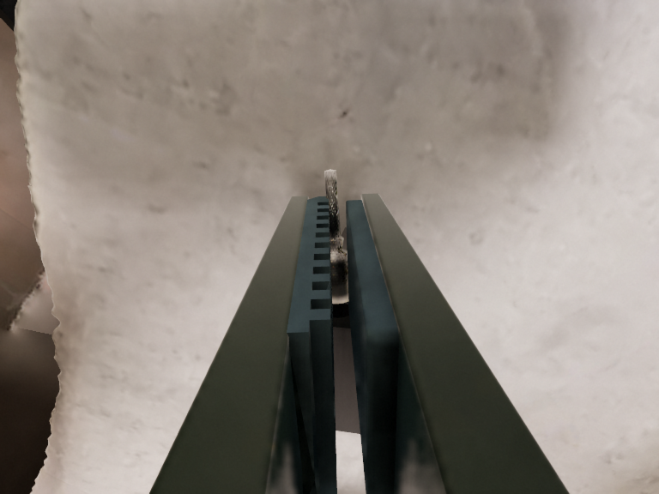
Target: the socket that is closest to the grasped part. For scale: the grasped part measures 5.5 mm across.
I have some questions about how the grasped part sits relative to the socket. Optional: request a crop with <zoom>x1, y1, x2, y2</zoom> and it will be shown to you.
<zoom>230, 140, 460, 370</zoom>
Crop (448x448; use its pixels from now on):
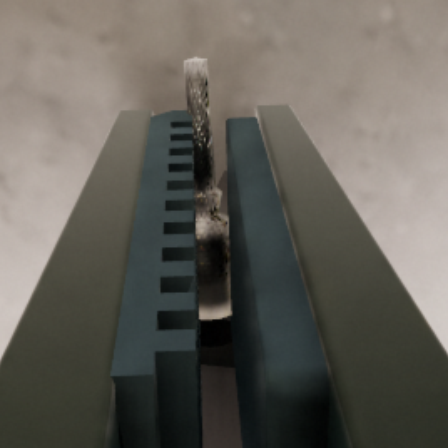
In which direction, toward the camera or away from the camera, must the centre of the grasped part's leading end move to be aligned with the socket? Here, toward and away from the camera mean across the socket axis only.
Away
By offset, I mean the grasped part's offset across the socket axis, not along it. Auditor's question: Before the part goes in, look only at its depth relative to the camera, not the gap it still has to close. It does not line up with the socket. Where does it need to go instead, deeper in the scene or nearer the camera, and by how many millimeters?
Deeper in the scene, 3 mm
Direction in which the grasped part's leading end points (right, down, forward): [0.06, 0.96, 0.28]
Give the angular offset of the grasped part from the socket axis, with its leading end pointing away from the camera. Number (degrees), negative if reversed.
-5
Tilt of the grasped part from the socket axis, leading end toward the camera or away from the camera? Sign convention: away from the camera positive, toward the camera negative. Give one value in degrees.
-5
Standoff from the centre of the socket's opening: 4 mm
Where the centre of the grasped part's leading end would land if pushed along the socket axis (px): (211, 345)
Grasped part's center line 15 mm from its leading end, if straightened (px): (210, 181)
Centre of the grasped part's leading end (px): (211, 315)
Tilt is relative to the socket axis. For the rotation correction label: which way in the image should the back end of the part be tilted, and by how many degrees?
Right, 3°
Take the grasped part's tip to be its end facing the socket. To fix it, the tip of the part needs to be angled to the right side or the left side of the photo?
It needs to be angled to the left side.
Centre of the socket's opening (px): (210, 331)
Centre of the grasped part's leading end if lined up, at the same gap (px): (210, 302)
